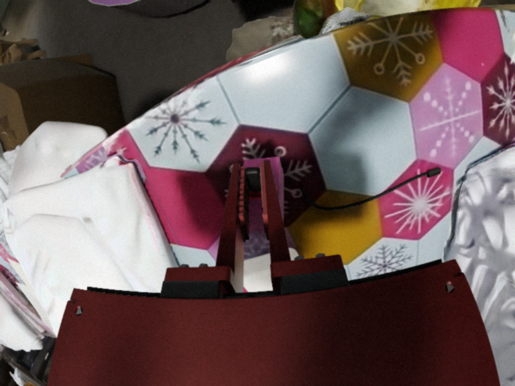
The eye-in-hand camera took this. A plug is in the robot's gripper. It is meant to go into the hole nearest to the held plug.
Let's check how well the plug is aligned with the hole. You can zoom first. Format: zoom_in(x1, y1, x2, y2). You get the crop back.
zoom_in(200, 130, 300, 230)
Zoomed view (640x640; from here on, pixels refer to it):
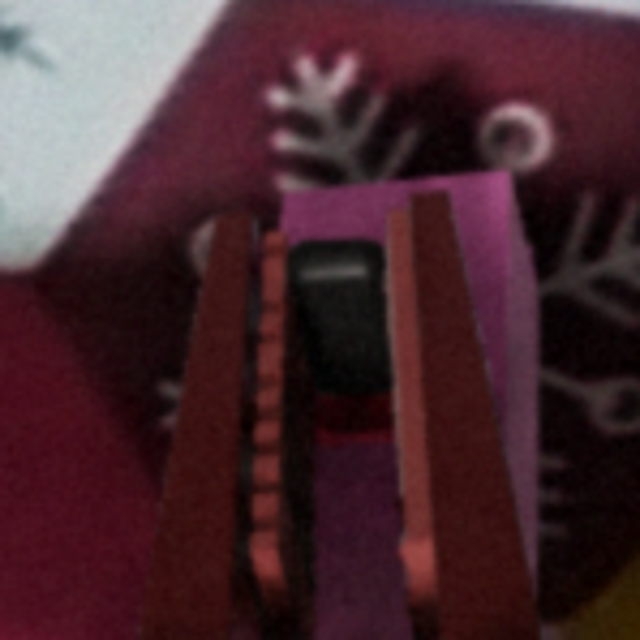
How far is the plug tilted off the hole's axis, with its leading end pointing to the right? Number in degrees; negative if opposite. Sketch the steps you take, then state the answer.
Leading end at (358, 382)
10 mm back along its center line: (346, 317)
If it were straight, that would be at (336, 324)
The difference has a component of 12.4 px to the right
At about 10.19 px/mm, that's 12.4 / 10.19 = 1.2 mm
Its tail end leans asin(1.2 / 10) = 7° that way, so its leading end points to the left
Answer: -7
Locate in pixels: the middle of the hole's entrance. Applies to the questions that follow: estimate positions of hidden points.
(381, 389)
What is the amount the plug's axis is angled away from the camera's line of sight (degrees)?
41°
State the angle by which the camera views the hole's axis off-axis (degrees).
37°
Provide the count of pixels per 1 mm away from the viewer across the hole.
7.6
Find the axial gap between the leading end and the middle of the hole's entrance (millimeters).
2.2 mm
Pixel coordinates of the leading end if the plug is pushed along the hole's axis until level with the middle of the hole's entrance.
(363, 394)
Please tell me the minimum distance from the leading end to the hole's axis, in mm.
2.0 mm
